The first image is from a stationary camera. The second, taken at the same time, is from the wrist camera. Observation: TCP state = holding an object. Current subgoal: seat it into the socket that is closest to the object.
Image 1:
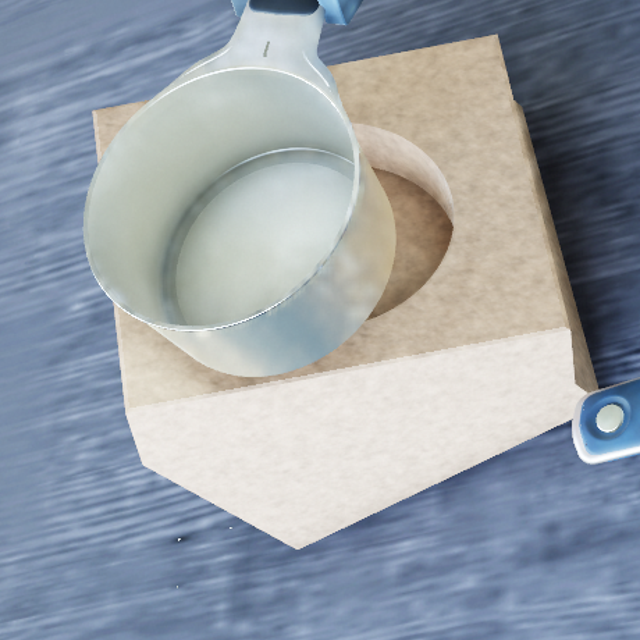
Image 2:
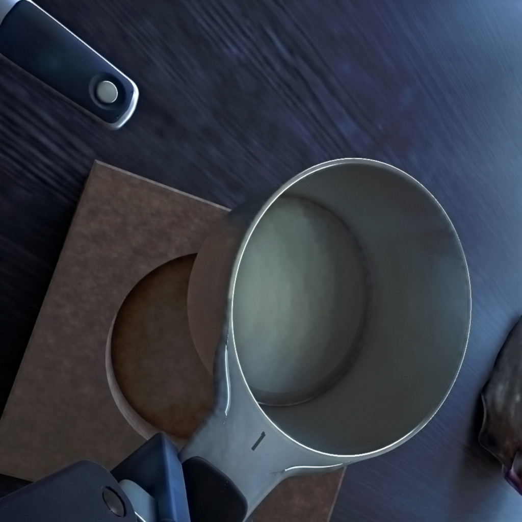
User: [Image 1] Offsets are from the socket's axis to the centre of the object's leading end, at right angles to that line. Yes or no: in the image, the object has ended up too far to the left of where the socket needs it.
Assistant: Yes

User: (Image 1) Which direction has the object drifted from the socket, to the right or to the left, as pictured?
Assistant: It has drifted to the left.

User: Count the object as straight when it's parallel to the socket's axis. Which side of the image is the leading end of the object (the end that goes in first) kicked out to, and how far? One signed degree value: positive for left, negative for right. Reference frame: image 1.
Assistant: -16°

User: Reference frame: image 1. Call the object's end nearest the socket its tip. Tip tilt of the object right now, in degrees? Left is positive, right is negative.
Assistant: -16°

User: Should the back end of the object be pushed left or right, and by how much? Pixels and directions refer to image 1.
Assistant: Right, 16°

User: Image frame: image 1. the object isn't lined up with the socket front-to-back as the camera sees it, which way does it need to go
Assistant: back, away from the camera

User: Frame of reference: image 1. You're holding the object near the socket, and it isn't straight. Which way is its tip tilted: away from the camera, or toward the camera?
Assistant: away

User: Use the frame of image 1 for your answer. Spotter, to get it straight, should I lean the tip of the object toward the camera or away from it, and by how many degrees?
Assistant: Toward the camera, 6°

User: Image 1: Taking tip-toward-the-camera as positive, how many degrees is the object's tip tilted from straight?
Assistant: -6 degrees
